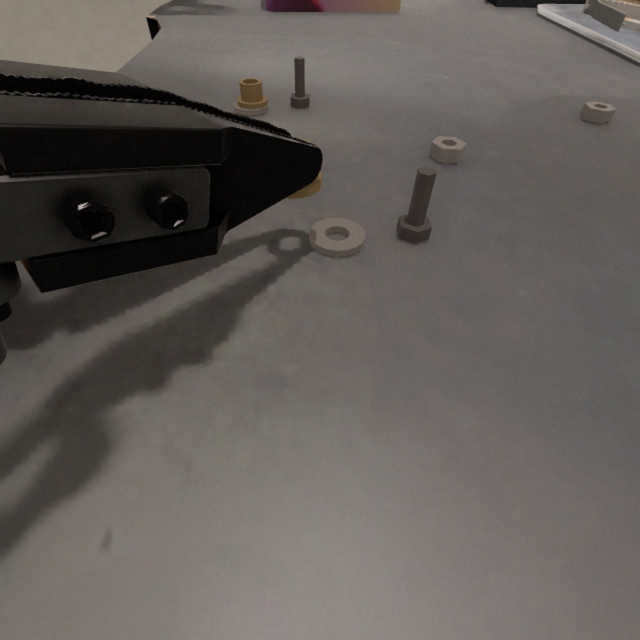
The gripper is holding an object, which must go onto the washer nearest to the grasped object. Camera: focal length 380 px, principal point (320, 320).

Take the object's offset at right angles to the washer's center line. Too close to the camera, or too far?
Too close.
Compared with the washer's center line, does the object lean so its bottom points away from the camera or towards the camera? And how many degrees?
0.1° towards
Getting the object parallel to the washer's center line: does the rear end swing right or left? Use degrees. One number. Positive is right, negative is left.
0.9
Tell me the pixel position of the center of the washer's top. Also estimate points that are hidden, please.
(337, 233)
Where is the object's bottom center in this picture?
(293, 183)
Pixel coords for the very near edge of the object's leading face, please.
(292, 198)
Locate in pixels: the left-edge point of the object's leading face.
(265, 183)
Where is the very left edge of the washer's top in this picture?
(308, 232)
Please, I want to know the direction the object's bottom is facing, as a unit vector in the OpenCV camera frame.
[0.00, 0.68, 0.74]
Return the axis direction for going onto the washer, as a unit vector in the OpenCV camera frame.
[-0.02, 0.67, 0.74]
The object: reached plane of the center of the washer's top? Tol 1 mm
No
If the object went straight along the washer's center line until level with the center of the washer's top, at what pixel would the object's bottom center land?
(295, 238)
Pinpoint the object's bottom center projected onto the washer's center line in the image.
(340, 179)
